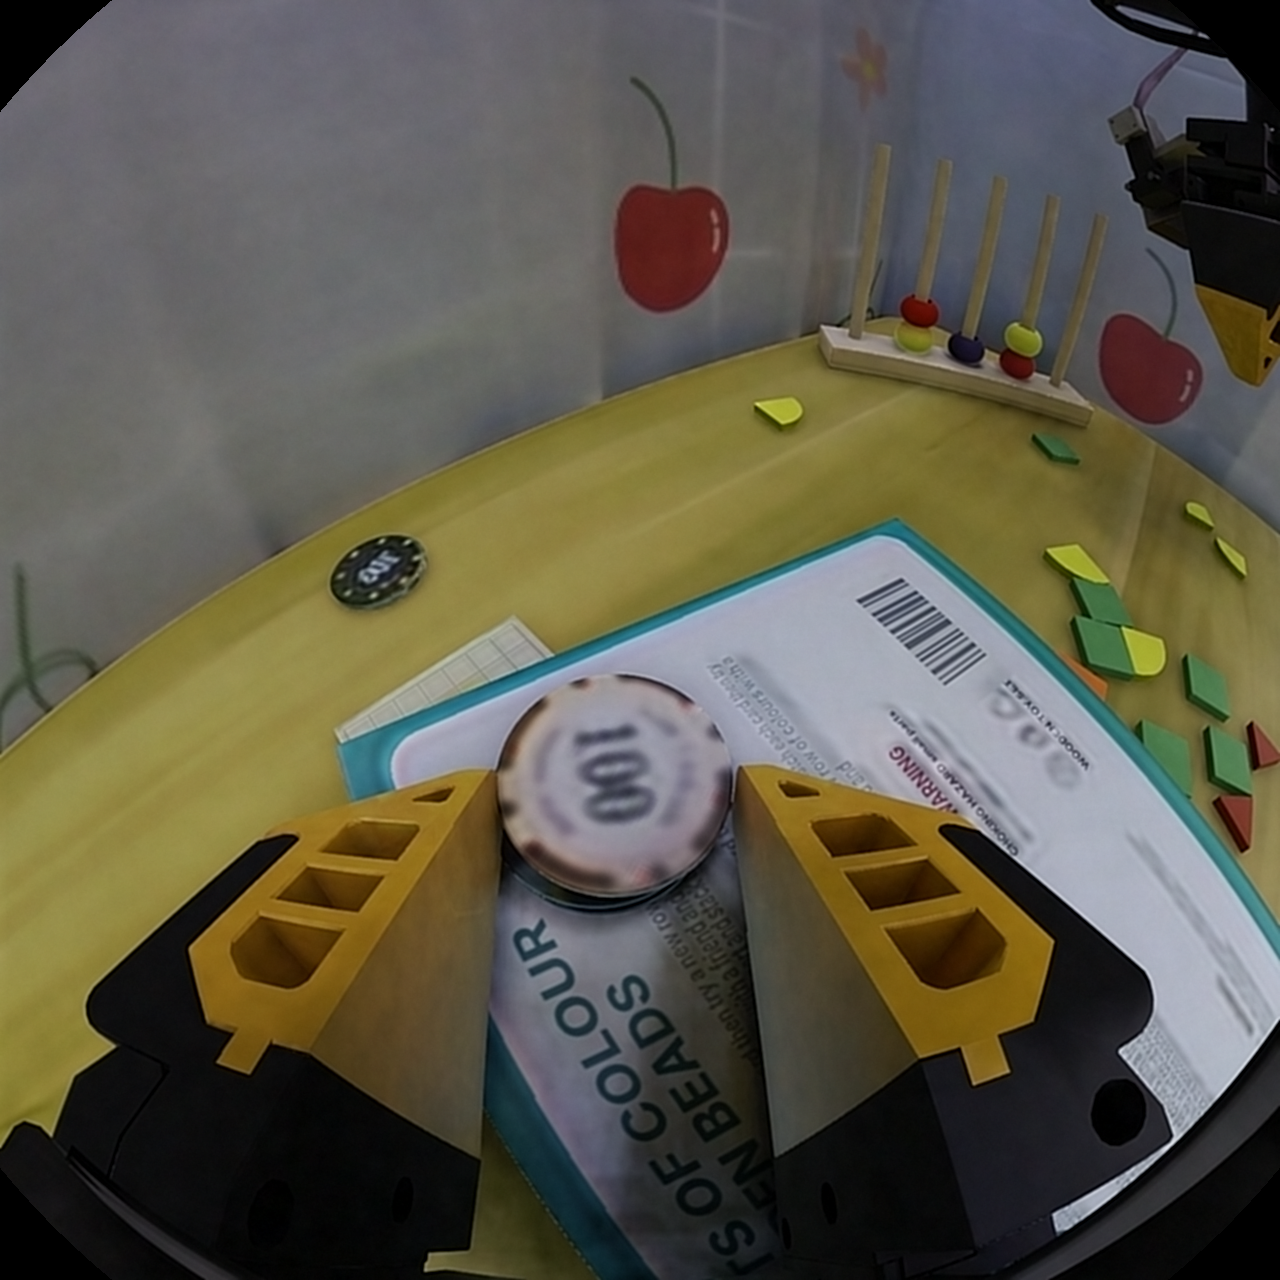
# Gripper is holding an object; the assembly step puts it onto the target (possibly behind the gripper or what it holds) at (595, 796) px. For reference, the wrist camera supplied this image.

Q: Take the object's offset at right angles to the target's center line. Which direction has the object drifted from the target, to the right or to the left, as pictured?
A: It has drifted to the right.

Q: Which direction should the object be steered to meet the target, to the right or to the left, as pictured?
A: It should be steered to the left.

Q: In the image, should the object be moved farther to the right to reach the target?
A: No

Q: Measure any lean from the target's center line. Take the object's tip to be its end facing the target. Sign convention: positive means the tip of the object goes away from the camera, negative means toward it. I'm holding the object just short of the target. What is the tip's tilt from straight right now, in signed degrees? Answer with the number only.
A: 7

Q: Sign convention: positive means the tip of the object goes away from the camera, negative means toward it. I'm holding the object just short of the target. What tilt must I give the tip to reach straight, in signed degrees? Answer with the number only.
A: -7

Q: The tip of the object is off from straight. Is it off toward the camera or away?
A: away
